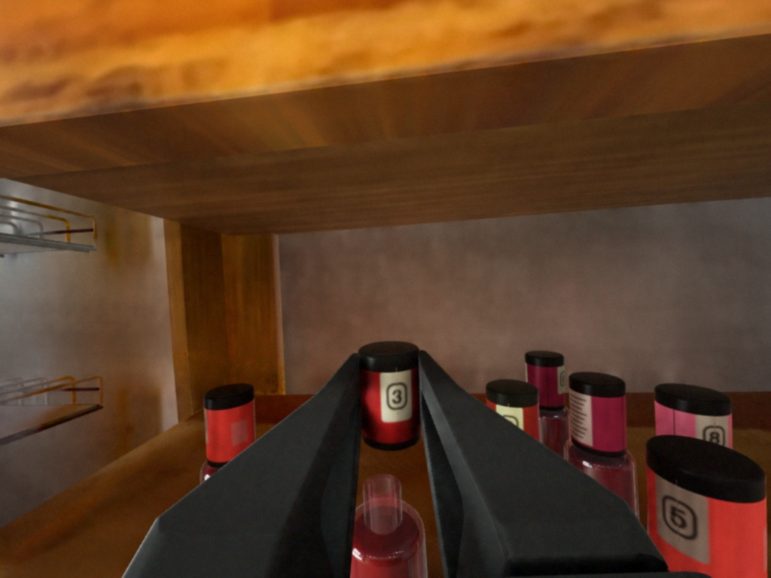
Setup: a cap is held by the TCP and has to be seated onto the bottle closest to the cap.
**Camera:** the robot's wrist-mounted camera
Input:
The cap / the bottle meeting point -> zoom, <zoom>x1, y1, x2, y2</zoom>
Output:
<zoom>250, 340, 470, 560</zoom>
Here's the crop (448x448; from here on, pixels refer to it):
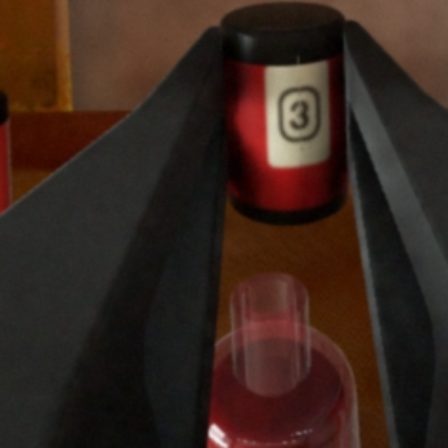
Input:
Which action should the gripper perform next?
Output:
Swing the cap's tail end 3 degrees away from the camera, pivoting on its lower end. Shift the cap 4 mm left and 7 mm toward the camera. Then guide it straight on.
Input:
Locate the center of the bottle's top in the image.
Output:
(269, 295)
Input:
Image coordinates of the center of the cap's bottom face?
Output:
(288, 190)
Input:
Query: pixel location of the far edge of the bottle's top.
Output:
(268, 272)
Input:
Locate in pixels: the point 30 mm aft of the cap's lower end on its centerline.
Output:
(282, 25)
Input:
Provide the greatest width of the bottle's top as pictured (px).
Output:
78 px
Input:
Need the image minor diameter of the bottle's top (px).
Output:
50 px
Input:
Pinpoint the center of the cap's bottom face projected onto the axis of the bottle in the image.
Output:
(265, 210)
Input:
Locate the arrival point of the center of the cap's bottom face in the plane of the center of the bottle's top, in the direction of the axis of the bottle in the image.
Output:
(291, 270)
